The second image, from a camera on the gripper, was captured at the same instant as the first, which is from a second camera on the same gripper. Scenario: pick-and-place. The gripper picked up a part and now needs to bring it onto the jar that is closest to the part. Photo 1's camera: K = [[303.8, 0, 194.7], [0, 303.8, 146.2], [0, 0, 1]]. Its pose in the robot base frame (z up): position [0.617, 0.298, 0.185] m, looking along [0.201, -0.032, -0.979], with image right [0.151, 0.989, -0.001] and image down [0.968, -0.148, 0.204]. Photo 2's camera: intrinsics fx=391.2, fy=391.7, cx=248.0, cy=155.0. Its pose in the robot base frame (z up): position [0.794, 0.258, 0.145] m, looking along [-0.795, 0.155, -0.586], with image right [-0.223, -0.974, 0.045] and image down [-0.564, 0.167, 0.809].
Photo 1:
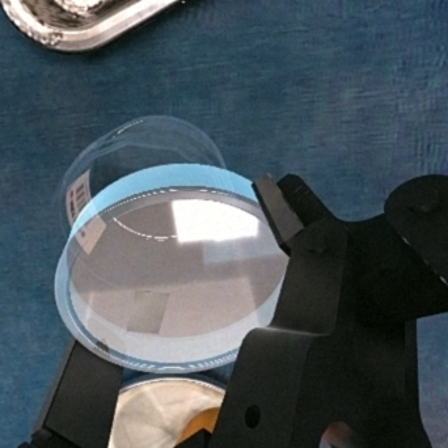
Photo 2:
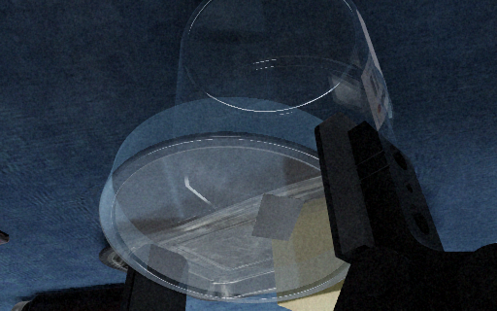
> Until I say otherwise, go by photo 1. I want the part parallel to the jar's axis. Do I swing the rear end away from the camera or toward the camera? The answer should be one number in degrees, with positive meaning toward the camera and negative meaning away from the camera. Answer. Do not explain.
10
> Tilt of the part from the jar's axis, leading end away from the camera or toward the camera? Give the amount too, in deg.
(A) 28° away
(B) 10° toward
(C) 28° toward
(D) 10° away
B
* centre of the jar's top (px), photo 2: [286, 170]
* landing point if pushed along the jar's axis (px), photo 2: [238, 165]
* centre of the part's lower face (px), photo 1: [181, 262]
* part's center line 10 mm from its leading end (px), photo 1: [182, 284]
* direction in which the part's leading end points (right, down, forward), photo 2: [0.05, -0.68, 0.73]
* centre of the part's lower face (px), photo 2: [239, 201]
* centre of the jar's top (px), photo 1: [143, 230]
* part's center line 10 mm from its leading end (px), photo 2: [237, 226]
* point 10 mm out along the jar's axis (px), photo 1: [138, 242]
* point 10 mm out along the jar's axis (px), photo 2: [288, 194]
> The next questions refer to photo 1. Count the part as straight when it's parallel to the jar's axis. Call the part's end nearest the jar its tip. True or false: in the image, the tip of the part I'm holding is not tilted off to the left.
False
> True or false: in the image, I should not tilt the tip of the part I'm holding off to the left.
True
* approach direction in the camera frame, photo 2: [-0.05, -0.81, 0.59]
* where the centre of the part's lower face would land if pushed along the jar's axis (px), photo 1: [183, 242]
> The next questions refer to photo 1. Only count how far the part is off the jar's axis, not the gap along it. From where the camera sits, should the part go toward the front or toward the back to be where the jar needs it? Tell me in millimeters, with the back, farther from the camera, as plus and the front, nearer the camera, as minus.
-2 mm
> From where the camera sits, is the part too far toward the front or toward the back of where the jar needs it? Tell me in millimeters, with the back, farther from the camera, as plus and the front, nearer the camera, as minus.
+2 mm
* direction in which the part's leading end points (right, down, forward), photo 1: [-0.08, -0.39, 0.92]
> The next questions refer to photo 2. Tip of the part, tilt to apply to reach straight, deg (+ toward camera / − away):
11°
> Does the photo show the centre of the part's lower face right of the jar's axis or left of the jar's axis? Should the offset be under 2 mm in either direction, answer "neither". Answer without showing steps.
left
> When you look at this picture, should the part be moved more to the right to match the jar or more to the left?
right
